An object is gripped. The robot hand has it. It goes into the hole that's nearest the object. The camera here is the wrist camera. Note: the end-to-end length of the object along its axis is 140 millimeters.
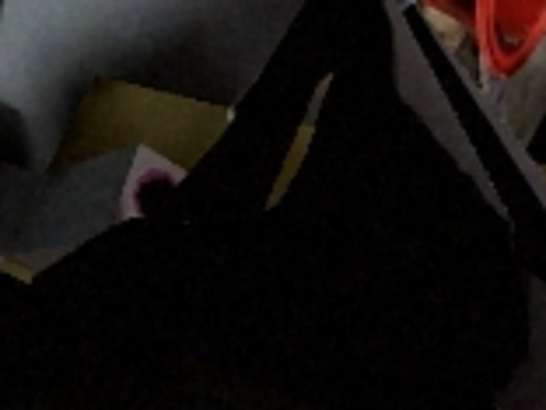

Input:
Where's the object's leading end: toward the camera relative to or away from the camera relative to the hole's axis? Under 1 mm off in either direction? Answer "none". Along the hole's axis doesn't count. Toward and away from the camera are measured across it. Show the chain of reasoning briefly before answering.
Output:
Leading end at [239, 121], hole at [158, 199]
Gap along the axis ≈ 25.5 mm
Pushed straight in, it lands at [167, 145]
Its miss has a component of 23.5 px away from the camera
Scale that way ≈ 3.84 px/mm
Offset = 23.5 / 3.84 = 6.1 mm
So: away

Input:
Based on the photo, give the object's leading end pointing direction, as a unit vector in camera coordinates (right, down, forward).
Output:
[-0.71, 0.62, 0.32]

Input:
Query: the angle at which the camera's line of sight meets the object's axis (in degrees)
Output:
61

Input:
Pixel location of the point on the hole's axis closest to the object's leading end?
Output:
[232, 180]

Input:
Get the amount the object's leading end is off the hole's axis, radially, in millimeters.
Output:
12.0
